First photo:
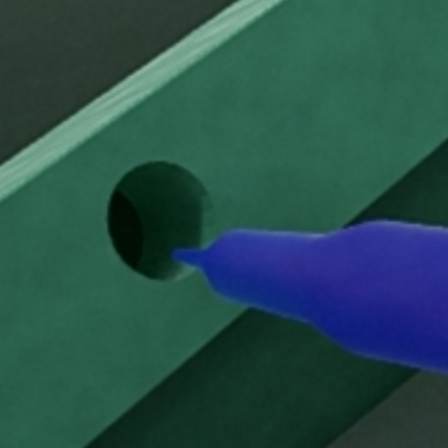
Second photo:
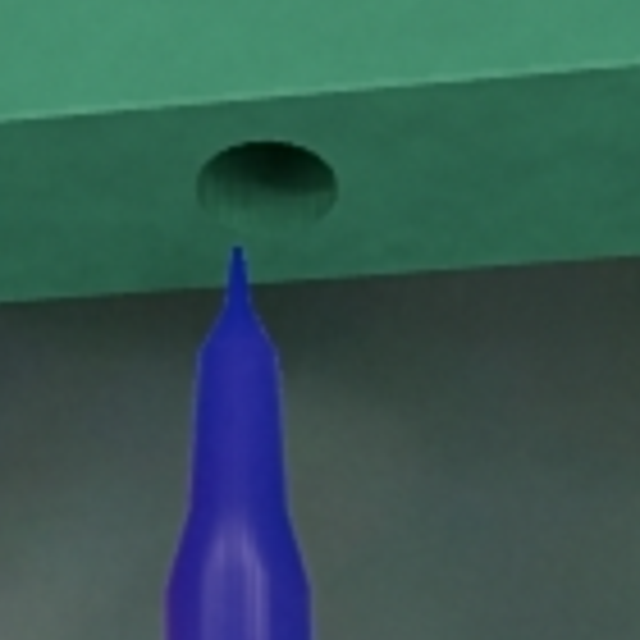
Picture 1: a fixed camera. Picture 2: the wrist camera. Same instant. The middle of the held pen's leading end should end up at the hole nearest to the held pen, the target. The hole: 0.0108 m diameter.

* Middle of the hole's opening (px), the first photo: [162, 220]
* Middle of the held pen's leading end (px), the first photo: [175, 255]
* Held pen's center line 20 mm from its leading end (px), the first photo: [318, 278]
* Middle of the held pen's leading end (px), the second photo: [237, 248]
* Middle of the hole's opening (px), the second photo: [266, 189]
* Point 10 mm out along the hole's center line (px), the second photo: [264, 294]
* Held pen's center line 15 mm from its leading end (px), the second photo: [237, 433]
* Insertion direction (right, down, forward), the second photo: [0.02, -0.82, 0.57]
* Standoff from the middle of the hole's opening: 0.36 cm
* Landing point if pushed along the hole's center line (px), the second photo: [238, 212]
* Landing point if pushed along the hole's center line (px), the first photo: [157, 258]

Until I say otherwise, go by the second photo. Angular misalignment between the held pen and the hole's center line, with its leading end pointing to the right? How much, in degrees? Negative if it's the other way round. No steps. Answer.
-1

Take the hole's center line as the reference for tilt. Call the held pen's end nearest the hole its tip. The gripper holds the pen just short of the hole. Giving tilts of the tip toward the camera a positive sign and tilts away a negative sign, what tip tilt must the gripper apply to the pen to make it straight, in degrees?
-12°

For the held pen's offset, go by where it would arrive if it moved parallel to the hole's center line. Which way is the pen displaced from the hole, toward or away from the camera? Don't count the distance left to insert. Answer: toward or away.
away

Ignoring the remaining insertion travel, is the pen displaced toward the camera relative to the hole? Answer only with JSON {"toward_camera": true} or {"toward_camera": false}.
{"toward_camera": false}
